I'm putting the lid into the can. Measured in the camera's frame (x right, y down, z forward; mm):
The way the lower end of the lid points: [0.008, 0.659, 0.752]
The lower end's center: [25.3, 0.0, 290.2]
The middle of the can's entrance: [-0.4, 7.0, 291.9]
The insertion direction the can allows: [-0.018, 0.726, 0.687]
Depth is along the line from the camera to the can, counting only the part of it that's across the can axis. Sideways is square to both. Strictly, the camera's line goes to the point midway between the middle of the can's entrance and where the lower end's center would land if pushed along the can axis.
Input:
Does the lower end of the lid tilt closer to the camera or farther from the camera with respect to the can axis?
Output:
farther
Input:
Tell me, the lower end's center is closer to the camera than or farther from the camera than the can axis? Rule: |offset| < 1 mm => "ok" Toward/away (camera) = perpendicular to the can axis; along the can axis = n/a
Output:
farther
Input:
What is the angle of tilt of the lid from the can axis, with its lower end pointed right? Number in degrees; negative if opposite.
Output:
+1
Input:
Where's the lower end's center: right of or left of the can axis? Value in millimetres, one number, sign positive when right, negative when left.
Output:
+25.2
